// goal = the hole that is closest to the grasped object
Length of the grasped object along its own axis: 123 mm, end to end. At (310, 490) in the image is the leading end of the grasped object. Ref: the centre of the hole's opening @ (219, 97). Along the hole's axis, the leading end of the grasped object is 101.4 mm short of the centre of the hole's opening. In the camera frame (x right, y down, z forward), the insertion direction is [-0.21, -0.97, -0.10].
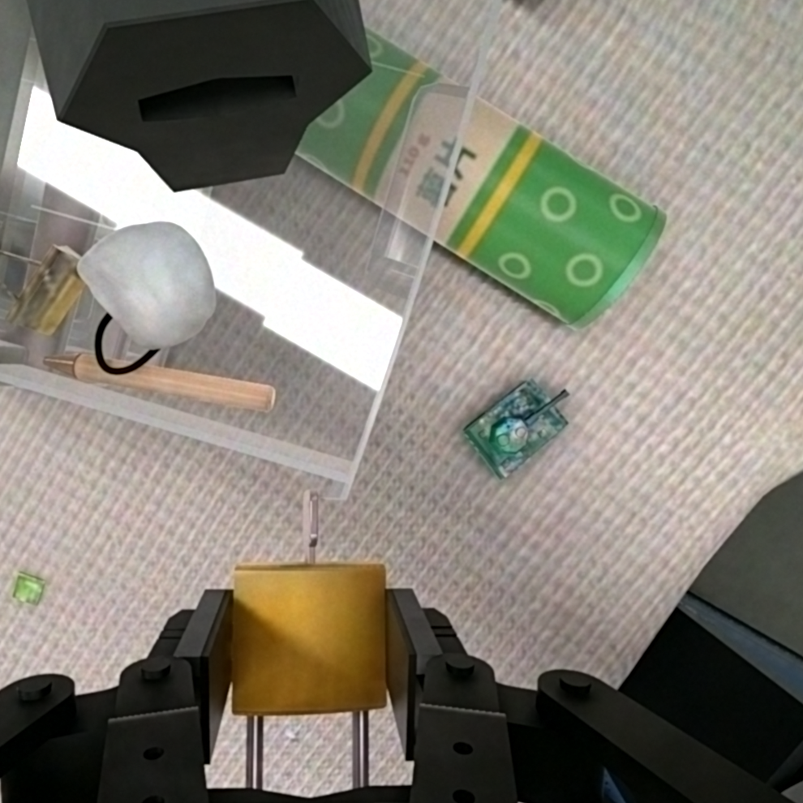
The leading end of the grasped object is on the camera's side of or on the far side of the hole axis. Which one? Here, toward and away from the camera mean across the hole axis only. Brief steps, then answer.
Leading end at (310, 490), hole at (219, 97)
Gap along the axis ≈ 101.4 mm
Pushed straight in, it lands at (219, 74)
Its miss has a component of 22.6 px towards the camera
Scale that way ≈ 2.07 px/mm
Offset = 22.6 / 2.07 = 10.9 mm
Answer: Camera's side
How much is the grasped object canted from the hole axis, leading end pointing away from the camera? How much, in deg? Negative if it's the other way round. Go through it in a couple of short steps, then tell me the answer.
If it were straight, the grasped object would be seen about 100° from end-on
It's seen about 87° from end-on
Its tail end leans 100 - 87 = 13° towards the camera, so its leading end points away from the camera
Answer: 13
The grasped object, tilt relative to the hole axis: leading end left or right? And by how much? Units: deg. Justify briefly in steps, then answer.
Leading end at (310, 490)
50 mm back along its center line: (308, 697)
If it were straight, that would be at (350, 675)
The difference has a component of 44.2 px left
At about 4.0 px/mm, that's 44.2 / 4.0 = 11.0 mm
Its tail end leans asin(11.0 / 50) = 13° that way, so its leading end points right
Answer: 13° right
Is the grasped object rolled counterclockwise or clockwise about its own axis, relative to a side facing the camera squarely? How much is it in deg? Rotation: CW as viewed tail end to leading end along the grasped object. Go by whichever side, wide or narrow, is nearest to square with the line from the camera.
7° clockwise
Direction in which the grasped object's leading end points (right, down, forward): [0.00, -0.99, 0.13]
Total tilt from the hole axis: 18°
